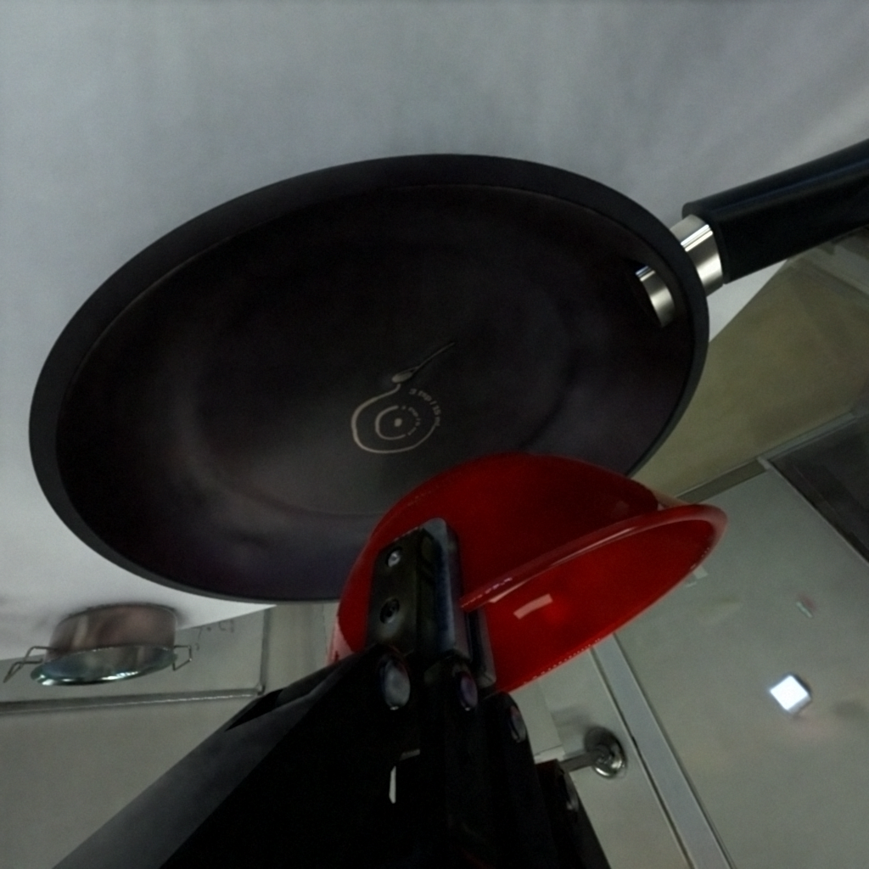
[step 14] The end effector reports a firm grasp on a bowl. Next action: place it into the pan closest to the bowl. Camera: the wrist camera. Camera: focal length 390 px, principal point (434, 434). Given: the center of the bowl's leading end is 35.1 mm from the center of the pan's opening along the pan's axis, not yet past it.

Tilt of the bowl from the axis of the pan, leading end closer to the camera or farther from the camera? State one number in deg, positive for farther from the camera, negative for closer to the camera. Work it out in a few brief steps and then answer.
Leading end at (466, 525)
50 mm back along its center line: (522, 633)
If it were straight, that would be at (506, 642)
The difference has a component of 1.1 px closer to the camera
At about 0.48 px/mm, that's 1.1 / 0.48 = 2.3 mm
Its rear end leans asin(2.3 / 50) = 3° that way, so its leading end points farther from the camera
Answer: 3
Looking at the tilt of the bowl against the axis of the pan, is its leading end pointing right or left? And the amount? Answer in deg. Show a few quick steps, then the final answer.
Leading end at (466, 525)
50 mm back along its center line: (522, 633)
If it were straight, that would be at (506, 642)
The difference has a component of 18.2 px right
At about 2.62 px/mm, that's 18.2 / 2.62 = 6.9 mm
Its rear end leans asin(6.9 / 50) = 8° that way, so its leading end points left
Answer: Left, 8°
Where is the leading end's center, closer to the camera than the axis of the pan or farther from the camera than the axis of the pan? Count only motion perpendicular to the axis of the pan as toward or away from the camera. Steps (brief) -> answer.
Leading end at (466, 525), pan at (423, 491)
Gap along the axis ≈ 35.1 mm
Pushed straight in, it lands at (445, 465)
Its miss has a component of 18.2 px closer to the camera
Scale that way ≈ 0.99 px/mm
Offset = 18.2 / 0.99 = 18.4 mm
Answer: Closer
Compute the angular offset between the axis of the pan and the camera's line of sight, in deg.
60°
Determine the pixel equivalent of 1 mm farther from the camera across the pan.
0.9
